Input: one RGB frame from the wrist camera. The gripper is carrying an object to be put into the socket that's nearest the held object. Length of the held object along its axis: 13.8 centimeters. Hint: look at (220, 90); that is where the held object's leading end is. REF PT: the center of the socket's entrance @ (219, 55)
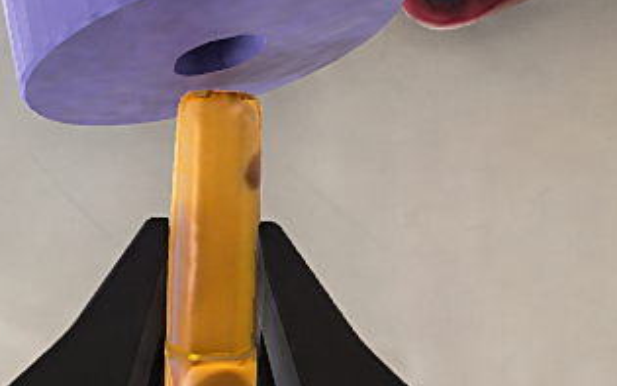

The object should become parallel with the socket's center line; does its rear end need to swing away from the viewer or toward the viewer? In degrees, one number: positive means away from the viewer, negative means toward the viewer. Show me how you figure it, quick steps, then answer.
If it were straight, the object would be seen about 74° from end-on
It's seen about 88° from end-on
Its rear end leans 88 - 74 = 14° away from the viewer, so its leading end points toward the viewer
Final answer: -14
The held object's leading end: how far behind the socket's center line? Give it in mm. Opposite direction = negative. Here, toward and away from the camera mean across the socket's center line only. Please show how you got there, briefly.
Leading end at (220, 90), socket at (219, 55)
Gap along the axis ≈ 2.5 mm
Pushed straight in, it lands at (216, 75)
Its miss has a component of 17.6 px away from the viewer
Scale that way ≈ 2.11 px/mm
Offset = 17.6 / 2.11 = 8.3 mm
Final answer: 8.3
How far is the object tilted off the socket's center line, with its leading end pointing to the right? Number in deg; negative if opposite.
19
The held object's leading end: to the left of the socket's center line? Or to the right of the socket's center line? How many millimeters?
1.3 mm left
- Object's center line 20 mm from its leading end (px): (215, 230)
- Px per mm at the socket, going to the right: 7.2
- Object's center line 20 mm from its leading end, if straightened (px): (261, 225)
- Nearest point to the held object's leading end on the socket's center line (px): (224, 72)
